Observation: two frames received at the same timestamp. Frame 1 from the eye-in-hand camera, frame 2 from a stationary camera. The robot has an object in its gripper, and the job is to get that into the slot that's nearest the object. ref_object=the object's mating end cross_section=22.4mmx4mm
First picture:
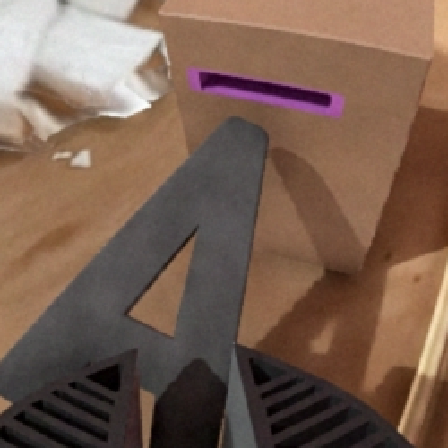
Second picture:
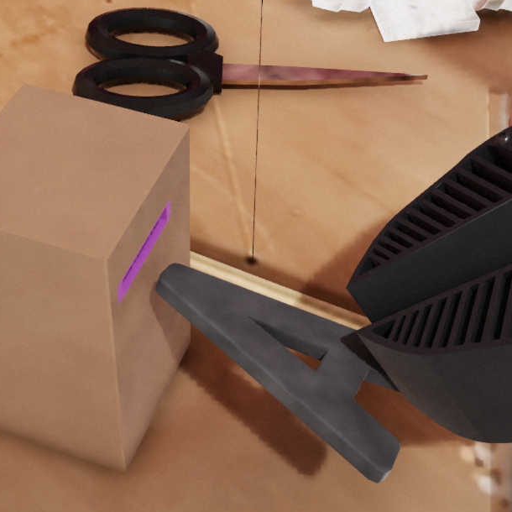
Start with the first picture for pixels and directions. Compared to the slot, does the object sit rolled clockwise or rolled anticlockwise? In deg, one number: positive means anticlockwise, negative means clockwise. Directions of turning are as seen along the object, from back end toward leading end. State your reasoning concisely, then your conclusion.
Across its leading end, its midline runs from [228, 116] to [271, 135]
Matched to the slot, that would run from [228, 118] to [271, 133]
So it's rolled about 15° clockwise
Answer: -15
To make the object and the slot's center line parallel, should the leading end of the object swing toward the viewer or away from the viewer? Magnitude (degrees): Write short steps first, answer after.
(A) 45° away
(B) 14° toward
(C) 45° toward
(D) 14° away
If it were straight, the object would be seen about 51° from end-on
It's seen about 65° from end-on
Its back end leans 65 - 51 = 14° away from the viewer, so its leading end points toward the viewer
Answer: D
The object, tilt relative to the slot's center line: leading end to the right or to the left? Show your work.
Leading end at [249, 125]
30 mm back along its center line: [170, 284]
If it were straight, that would be at [188, 281]
The difference has a component of 16.8 px to the left
At about 6.74 px/mm, that's 16.8 / 6.74 = 2.5 mm
Its back end leans asin(2.5 / 30) = 5° that way, so its leading end points to the right
Answer: Right
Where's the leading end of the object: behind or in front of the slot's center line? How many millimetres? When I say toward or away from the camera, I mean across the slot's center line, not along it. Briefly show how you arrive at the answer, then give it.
The first picture: leading end at [249, 125], slot at [263, 91]
The second picture: leading end at [162, 274], slot at [145, 250]
Let g be the gap along the axis, d the offset away from the first picture's camera, and s the offset to the right in the first picture
s ≈ 0.0 mm
In the first picture it looks 6.4 mm out along the axis: 0.73 g + 0.68 d = 6.4
In the second picture it looks 4.0 mm across the axis (down is positive): 0.84 d - 0.55 s = 4.0
Solving: g = 4.3 mm, d = 4.8 mm
Answer: Behind, 4.8 mm
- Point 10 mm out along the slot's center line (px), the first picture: [246, 134]
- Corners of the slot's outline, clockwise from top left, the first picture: [198, 70], [331, 94], [329, 114], [201, 89]
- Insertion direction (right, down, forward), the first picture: [0.31, -0.82, 0.48]
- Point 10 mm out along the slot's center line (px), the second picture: [190, 263]
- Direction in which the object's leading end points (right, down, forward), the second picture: [-0.86, -0.49, 0.17]
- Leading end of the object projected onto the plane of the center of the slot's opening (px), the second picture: [143, 269]
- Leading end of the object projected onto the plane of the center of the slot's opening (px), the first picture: [256, 108]
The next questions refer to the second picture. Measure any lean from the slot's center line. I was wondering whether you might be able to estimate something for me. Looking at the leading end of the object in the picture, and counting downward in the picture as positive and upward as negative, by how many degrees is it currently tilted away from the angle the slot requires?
-14°
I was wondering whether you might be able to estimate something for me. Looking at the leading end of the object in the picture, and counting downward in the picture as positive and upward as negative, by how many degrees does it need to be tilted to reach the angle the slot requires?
+14°
